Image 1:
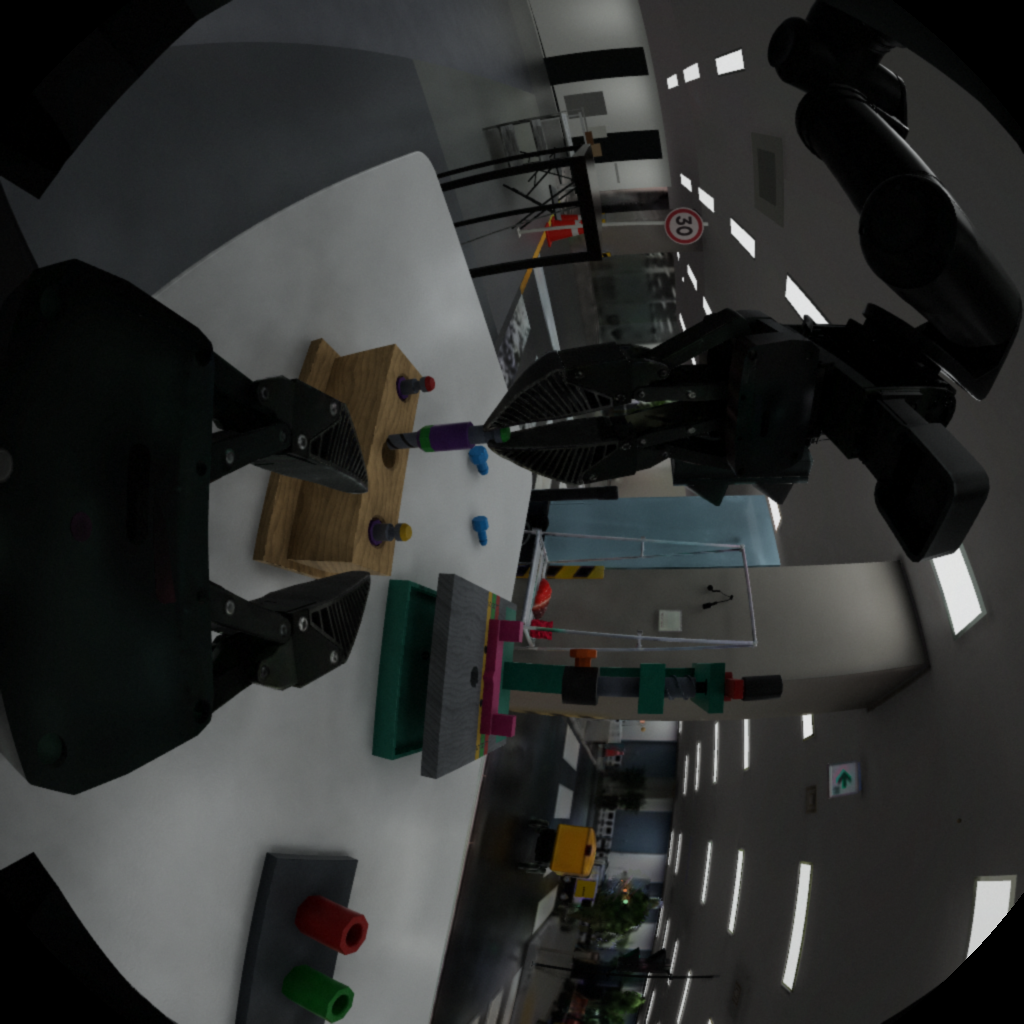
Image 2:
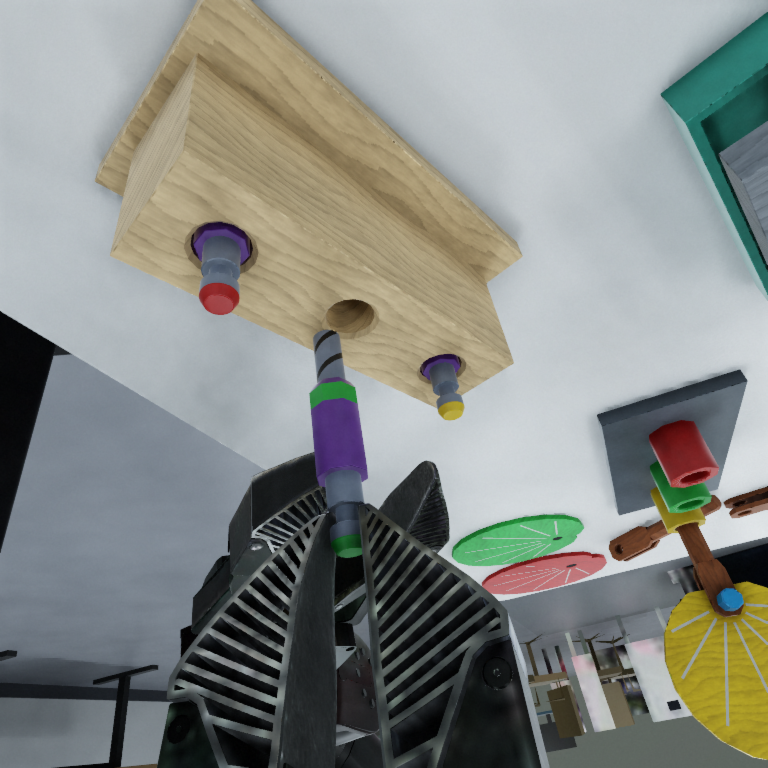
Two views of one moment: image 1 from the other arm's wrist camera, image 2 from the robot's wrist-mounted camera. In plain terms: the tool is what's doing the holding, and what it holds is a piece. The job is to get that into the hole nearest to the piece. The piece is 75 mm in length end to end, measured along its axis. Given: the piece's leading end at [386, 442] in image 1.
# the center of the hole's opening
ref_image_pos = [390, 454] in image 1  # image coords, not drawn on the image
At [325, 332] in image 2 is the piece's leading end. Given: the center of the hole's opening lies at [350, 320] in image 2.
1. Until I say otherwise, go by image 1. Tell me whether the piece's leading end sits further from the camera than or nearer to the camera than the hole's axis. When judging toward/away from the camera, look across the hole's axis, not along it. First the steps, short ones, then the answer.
Image 1: leading end at [386, 442], hole at [390, 454]
Image 2: leading end at [325, 332], hole at [350, 320]
Let g be the gap along the axis, d the offset away from image 1's camera, and s the offset downward in image 1
s ≈ -7.5 mm
In image 1 it looks -1.6 mm out along the axis: 0.84 g + 0.53 d + 0.01 s = -1.6
In image 2 it looks 2.9 mm out along the axis: 0.74 g - 0.63 d + 0.22 s = 2.9
Solving: g = 1.6 mm, d = -5.4 mm
Answer: Nearer
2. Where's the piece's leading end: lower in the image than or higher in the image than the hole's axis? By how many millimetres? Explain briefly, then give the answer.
Leading end at [386, 442], hole at [390, 454]
Gap along the axis ≈ 1.5 mm
Pushed straight in, it lands at [384, 442]
Its miss has a component of 12.5 px toward the top of the picture
Scale that way ≈ 1.67 px/mm
Offset = 12.5 / 1.67 = 7.5 mm
Answer: 7.5 mm higher
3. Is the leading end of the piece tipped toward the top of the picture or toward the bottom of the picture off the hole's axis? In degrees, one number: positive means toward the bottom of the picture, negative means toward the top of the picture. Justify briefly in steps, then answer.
Leading end at [386, 442]
50 mm back along its center line: [464, 435]
If it were straight, that would be at [464, 434]
The difference has a component of 1.1 px toward the bottom of the picture
At about 1.83 px/mm, that's 1.1 / 1.83 = 0.6 mm
Its rear end leans asin(0.6 / 50) = 1° that way, so its leading end points toward the top of the picture
Answer: -1
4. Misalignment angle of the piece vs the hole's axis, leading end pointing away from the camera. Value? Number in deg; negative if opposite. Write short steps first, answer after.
Leading end at [386, 442]
50 mm back along its center line: [464, 435]
If it were straight, that would be at [464, 434]
The difference has a component of 0.2 px further from the camera
At about 0.71 px/mm, that's 0.2 / 0.71 = 0.3 mm
Its rear end leans asin(0.3 / 50) = 0° that way
Answer: 0
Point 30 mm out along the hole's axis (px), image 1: [434, 450]
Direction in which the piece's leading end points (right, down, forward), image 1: [-0.96, 0.01, 0.28]
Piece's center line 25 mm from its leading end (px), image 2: [332, 392]
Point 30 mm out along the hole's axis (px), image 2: [360, 393]
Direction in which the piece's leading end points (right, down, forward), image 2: [-0.15, -0.81, 0.57]
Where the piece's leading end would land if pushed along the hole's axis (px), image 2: [325, 328]
